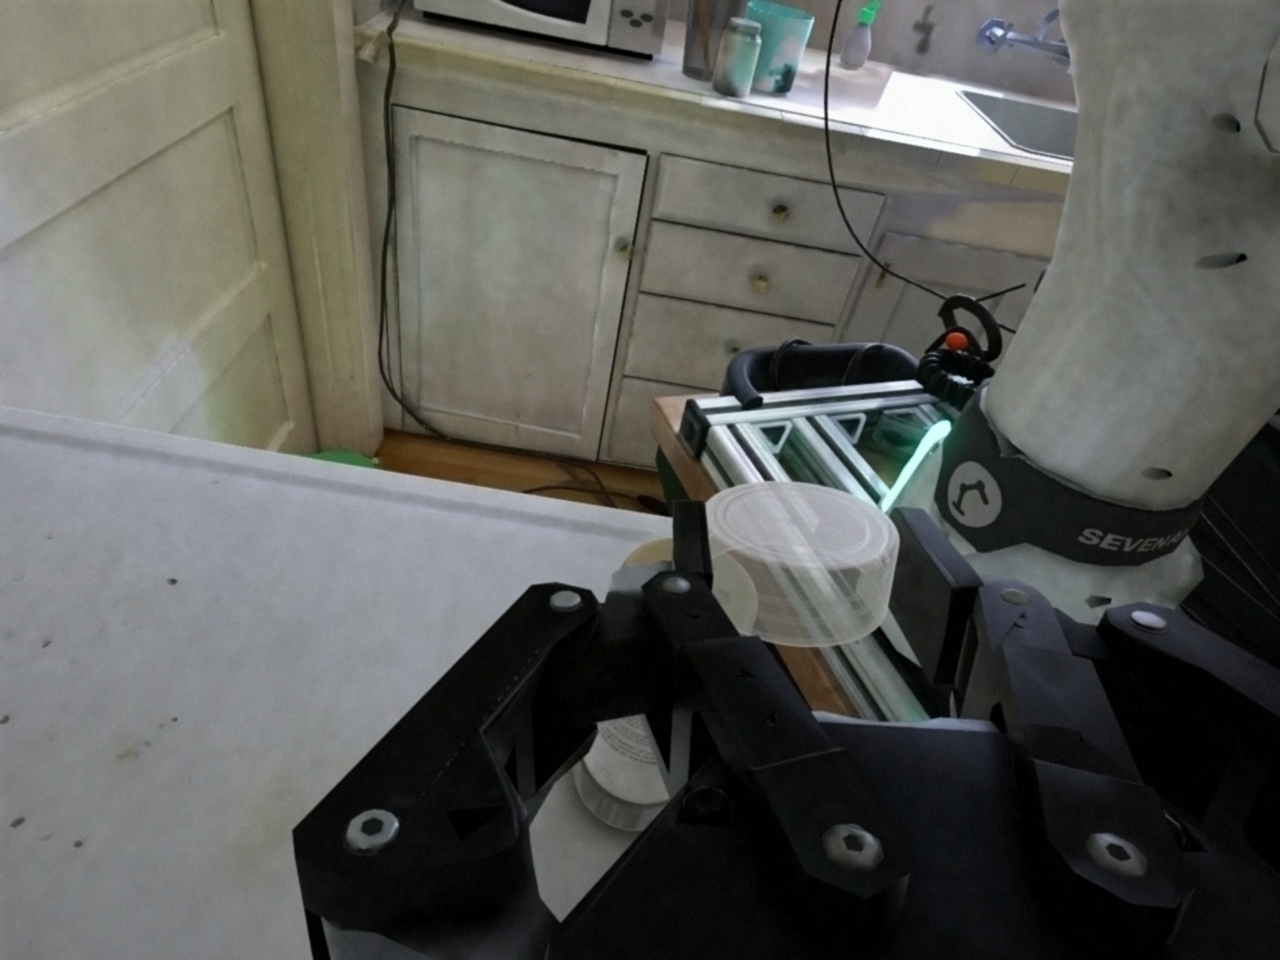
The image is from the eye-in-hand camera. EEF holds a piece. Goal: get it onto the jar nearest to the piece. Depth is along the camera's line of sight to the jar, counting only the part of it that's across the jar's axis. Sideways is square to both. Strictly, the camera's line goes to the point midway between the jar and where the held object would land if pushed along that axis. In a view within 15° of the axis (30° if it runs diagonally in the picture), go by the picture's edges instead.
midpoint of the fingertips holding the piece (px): (790, 536)
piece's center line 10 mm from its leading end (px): (793, 551)
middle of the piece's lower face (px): (788, 589)
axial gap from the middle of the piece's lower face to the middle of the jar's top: 26 mm
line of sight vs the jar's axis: 42°
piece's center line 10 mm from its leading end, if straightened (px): (801, 560)

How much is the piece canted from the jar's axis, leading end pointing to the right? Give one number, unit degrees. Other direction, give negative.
12

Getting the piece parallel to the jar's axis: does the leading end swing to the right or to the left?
left

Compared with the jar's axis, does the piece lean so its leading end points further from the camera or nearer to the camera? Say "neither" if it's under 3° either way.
nearer

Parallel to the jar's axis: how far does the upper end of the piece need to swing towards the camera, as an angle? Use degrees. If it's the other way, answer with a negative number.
14
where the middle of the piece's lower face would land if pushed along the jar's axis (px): (759, 656)

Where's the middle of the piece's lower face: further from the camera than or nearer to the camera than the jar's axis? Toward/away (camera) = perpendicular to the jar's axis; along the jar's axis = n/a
nearer

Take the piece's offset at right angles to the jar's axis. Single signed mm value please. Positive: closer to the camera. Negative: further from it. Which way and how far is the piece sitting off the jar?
13
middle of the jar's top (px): (688, 587)
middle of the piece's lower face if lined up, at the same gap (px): (709, 519)

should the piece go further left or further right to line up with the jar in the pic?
further left
